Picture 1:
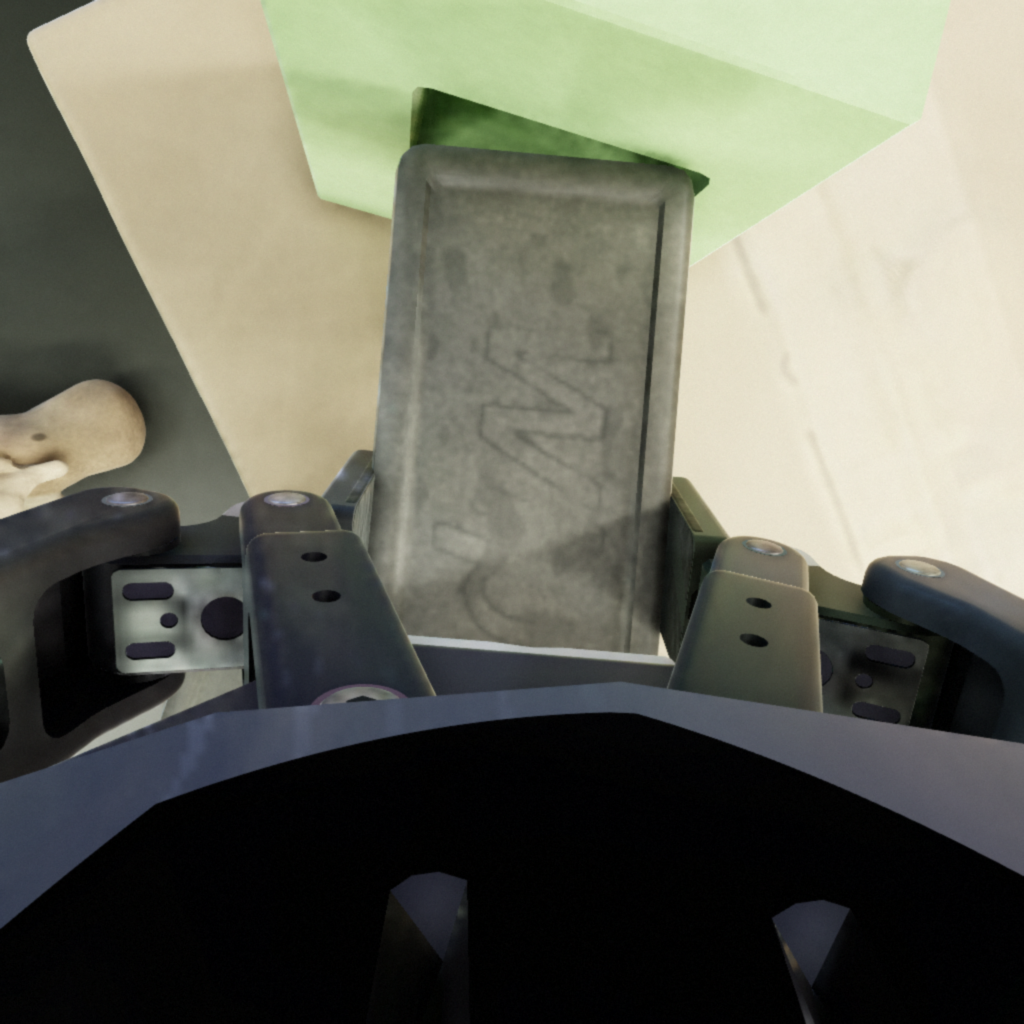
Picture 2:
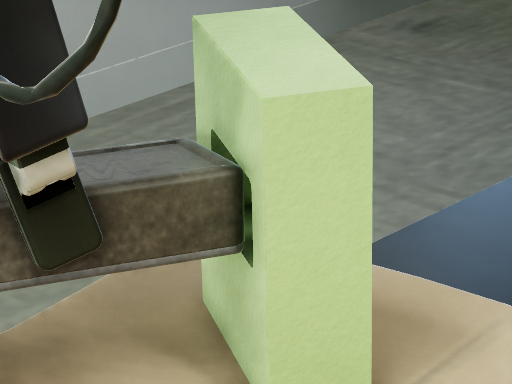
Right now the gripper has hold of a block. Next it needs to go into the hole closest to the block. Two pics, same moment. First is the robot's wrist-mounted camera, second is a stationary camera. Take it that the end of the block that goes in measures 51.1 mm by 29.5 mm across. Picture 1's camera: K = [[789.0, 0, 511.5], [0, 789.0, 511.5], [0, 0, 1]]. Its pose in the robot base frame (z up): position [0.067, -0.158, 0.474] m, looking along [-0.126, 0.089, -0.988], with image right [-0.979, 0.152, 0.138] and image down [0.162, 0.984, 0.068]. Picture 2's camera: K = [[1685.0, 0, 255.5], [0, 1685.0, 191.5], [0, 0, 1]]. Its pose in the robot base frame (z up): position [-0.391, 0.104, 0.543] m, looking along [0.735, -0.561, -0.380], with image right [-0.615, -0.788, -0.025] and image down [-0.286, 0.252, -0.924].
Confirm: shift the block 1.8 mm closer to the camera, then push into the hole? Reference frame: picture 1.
No. That move goes the wrong way. Swing the block's back end 9° left and 2° farther from the camera, pivoting on its leading end. Twist it 7° clockwise, as seen from its back end. Shift the block 1.8 mm farther from the camera. Then push it straight in.
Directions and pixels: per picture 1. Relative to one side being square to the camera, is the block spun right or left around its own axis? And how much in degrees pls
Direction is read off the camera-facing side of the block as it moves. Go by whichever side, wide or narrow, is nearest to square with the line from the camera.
Right, 2°
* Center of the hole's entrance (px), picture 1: [551, 166]
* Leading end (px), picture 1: [543, 183]
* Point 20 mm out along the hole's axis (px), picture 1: [526, 271]
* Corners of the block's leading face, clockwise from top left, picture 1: [406, 135], [691, 162], [655, 222], [421, 201]
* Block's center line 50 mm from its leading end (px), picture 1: [522, 455]
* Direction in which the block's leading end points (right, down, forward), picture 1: [0.08, -1.00, -0.01]
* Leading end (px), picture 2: [218, 192]
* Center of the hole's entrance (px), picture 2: [231, 196]
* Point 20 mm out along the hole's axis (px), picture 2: [173, 203]
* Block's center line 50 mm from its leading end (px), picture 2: [76, 212]
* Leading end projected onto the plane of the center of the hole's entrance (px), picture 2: [230, 190]
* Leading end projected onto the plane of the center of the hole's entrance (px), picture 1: [549, 161]
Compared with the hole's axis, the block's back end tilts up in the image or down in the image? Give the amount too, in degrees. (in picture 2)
Down, 1°
